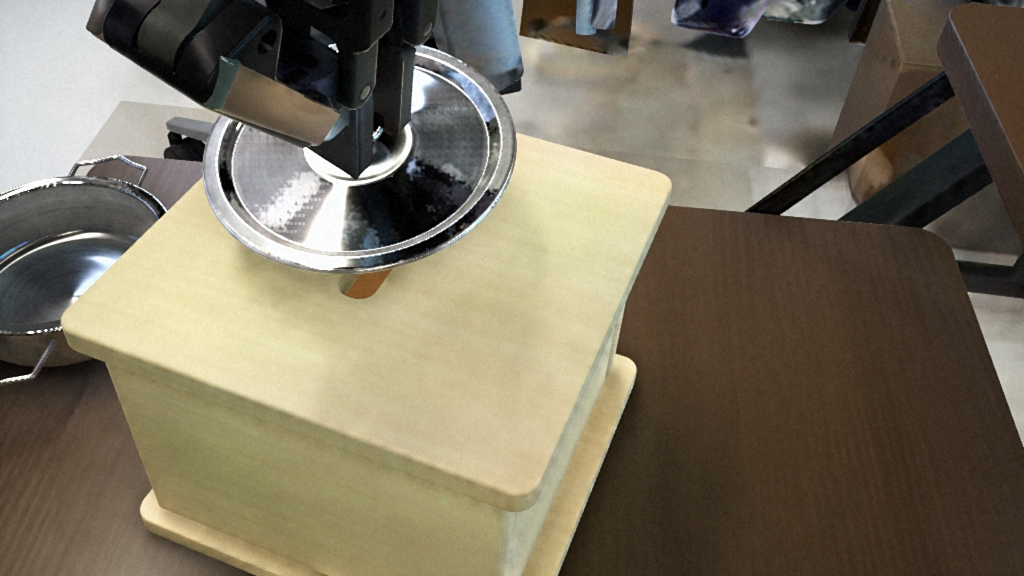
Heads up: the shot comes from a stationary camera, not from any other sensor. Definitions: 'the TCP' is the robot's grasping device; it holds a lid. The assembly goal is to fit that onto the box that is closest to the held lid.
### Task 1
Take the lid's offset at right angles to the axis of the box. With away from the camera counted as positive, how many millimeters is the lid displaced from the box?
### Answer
12.2 mm
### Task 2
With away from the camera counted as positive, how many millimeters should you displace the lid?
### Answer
-12.2 mm
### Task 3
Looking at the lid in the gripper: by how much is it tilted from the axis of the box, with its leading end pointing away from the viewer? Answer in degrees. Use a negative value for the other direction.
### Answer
9
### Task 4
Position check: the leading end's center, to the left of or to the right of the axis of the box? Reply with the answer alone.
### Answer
Left
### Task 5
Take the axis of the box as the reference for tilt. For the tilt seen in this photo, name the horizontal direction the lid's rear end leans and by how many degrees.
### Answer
Left, 5°
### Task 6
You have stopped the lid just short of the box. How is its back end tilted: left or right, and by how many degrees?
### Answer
Left, 5°
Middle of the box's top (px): (395, 241)
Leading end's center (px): (361, 150)
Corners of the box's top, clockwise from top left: (47, 323), (306, 72), (678, 175), (532, 503)
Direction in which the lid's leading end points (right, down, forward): [0.02, 0.57, 0.82]
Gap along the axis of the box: 28.1 mm
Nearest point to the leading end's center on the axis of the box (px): (393, 173)
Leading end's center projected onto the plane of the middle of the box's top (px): (366, 218)
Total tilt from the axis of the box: 11°
